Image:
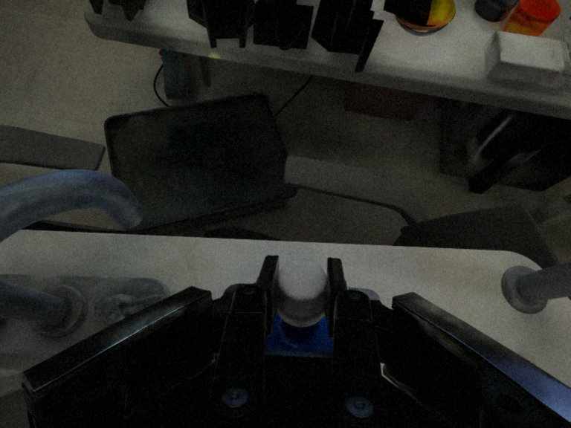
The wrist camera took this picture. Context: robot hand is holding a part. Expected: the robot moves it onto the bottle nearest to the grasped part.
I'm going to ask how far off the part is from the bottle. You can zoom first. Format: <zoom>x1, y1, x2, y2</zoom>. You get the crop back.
<zoom>210, 250, 350, 390</zoom>
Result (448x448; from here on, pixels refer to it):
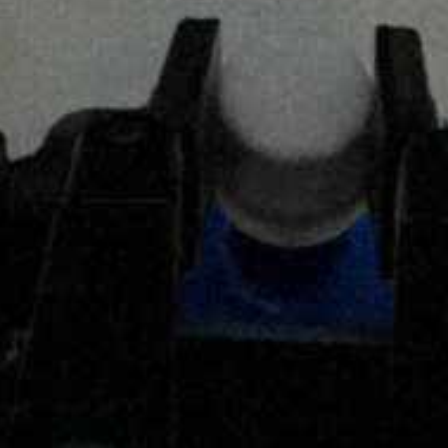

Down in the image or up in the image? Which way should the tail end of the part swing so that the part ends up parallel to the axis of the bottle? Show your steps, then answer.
Leading end at (292, 167)
20 mm back along its center line: (294, 101)
If it were straight, that would be at (312, 149)
The difference has a component of 49.6 px up in the image
At about 7.34 px/mm, that's 49.6 / 7.34 = 6.8 mm
Its tail end leans asin(6.8 / 20) = 20° that way, so its leading end points down in the image
Answer: Down

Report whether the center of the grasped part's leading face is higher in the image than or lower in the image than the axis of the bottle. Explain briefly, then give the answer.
Leading end at (292, 167), bottle at (288, 242)
Gap along the axis ≈ 12.1 mm
Pushed straight on, it lands at (281, 177)
Its miss has a component of 65.7 px up in the image
Scale that way ≈ 6.45 px/mm
Offset = 65.7 / 6.45 = 10.2 mm
Answer: Higher
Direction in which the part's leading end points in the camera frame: [0.01, 0.65, 0.76]
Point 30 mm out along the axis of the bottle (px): (318, 228)
